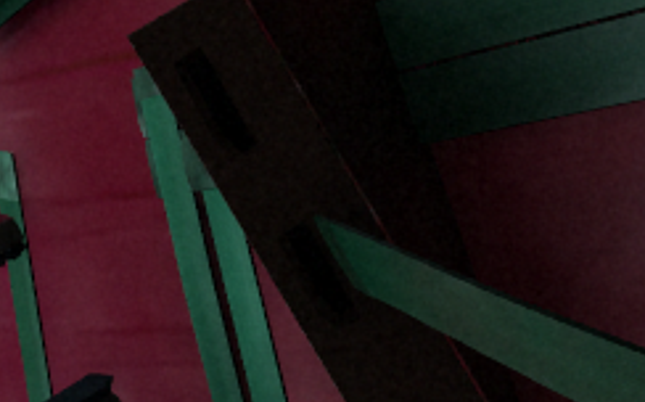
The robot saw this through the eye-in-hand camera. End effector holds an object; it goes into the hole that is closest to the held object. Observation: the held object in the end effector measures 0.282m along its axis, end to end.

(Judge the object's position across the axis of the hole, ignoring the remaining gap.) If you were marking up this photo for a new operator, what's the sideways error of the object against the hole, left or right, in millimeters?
Right, 3 mm

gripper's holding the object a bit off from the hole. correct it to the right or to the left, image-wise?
to the left

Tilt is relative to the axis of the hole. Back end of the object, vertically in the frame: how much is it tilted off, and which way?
2°, down

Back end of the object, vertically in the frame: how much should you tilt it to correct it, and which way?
2°, up

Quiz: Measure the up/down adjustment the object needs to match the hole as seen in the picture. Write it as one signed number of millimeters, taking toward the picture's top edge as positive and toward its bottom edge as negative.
-5 mm

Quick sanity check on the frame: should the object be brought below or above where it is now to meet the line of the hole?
Below

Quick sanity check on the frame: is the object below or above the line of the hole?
Above

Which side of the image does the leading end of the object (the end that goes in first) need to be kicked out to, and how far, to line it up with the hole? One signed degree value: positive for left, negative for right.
-14°
